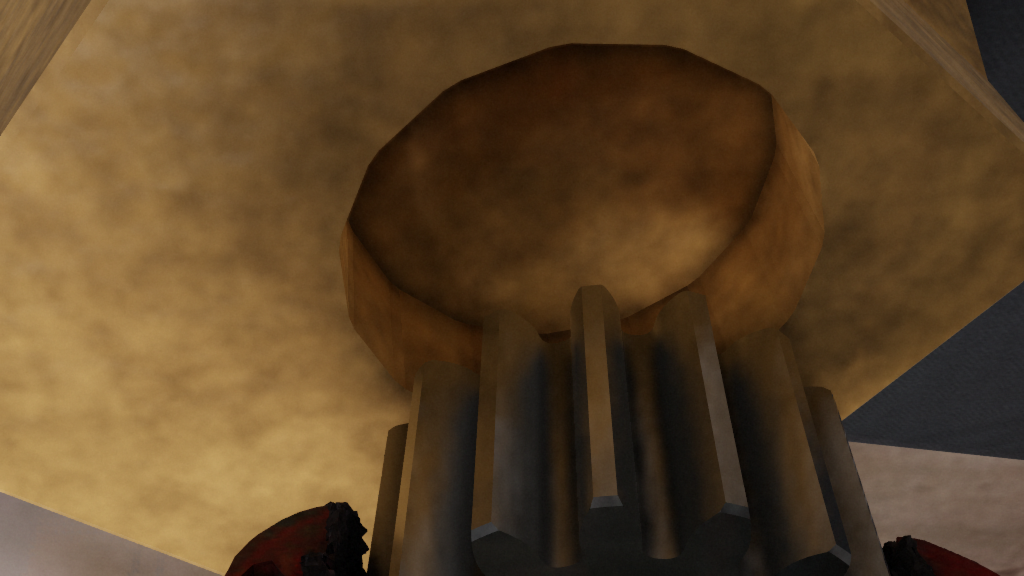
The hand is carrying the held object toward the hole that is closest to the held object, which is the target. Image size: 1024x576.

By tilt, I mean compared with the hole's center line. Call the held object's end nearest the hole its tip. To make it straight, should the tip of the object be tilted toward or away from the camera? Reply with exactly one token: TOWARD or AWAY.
TOWARD

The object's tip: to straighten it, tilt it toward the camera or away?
Toward, by 5.9°.

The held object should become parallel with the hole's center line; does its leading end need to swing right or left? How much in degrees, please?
Left, 6.4°

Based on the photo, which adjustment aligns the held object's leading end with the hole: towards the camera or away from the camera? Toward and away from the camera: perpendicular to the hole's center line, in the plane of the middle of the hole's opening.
Towards

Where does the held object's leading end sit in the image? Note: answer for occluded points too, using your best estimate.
[612, 466]

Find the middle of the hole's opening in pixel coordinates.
[585, 261]

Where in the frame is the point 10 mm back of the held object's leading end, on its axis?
[618, 546]

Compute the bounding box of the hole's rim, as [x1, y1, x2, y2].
[339, 44, 823, 432]

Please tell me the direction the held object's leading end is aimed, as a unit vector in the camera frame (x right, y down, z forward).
[0.02, -0.58, 0.82]

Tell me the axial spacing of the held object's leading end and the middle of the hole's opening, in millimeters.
9 mm

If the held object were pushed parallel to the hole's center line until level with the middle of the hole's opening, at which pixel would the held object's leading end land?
[596, 401]

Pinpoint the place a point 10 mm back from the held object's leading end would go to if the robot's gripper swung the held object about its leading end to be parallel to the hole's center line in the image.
[633, 551]
